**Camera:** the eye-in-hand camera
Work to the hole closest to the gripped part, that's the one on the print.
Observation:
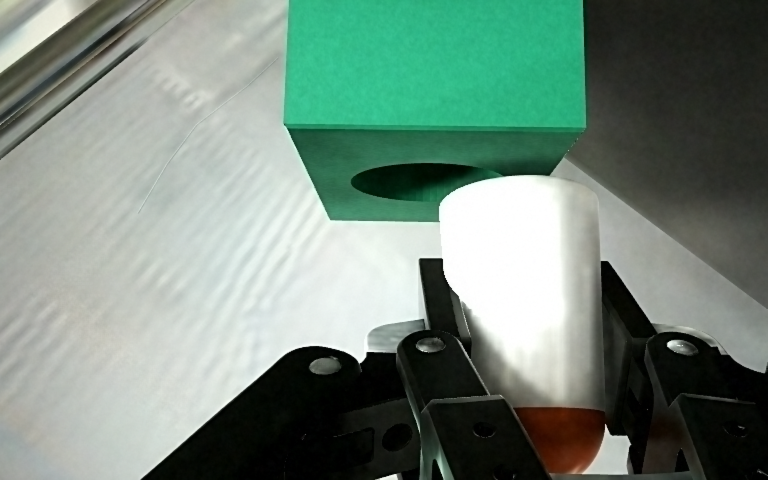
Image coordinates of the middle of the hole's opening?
(428, 184)

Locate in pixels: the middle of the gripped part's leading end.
(517, 204)

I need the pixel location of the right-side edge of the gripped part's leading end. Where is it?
(597, 201)

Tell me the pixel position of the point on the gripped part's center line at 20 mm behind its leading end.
(522, 292)

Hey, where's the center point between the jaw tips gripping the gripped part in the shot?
(508, 299)

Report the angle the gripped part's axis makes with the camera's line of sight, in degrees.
69.5

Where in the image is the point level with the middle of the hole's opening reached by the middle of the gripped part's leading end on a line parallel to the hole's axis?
(517, 182)

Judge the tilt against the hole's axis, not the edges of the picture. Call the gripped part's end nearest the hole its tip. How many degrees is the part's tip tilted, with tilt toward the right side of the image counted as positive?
-2.0°

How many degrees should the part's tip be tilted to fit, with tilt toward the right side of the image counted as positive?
2.0°

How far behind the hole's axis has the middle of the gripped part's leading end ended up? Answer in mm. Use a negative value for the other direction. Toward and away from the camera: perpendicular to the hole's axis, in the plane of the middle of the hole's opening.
-1.2

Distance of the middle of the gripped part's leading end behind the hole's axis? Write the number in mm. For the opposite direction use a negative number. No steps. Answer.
-1.2

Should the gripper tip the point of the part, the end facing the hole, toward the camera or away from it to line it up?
Toward the camera

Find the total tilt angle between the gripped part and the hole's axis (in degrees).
8.4
